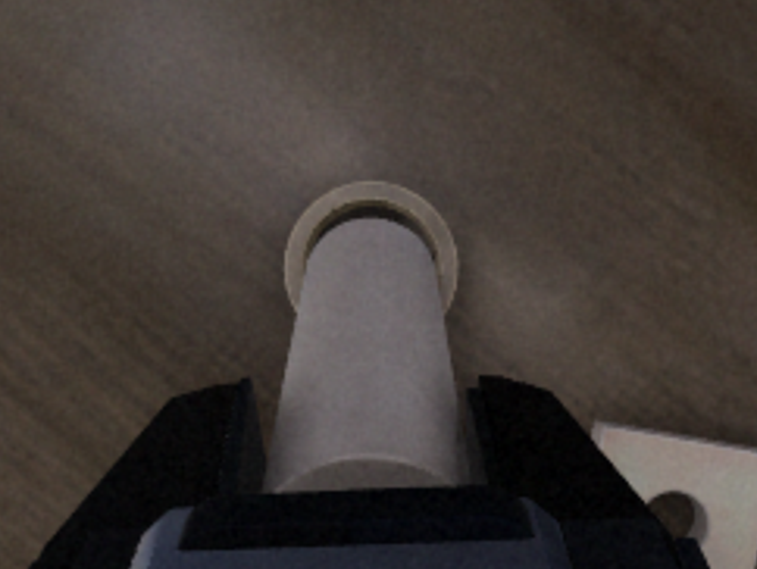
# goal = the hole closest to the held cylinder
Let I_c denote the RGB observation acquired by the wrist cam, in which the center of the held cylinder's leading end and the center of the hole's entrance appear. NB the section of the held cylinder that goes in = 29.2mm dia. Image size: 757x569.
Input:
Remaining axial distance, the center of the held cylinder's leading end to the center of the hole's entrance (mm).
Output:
Unclear when looking along the axis: about 5 to 25 mm. A look from the side would settle it.
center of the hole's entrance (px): [371, 269]
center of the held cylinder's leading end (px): [370, 280]
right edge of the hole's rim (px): [441, 269]
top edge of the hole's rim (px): [371, 197]
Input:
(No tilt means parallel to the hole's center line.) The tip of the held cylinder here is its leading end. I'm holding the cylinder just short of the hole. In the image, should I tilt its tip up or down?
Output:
Down
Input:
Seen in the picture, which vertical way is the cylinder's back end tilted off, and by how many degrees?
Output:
Down, 23°
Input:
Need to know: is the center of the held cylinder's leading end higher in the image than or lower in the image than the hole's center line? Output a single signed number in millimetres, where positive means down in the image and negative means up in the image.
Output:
2.6
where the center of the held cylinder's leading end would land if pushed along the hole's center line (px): [371, 280]
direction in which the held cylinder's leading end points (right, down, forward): [-0.04, -0.46, 0.89]
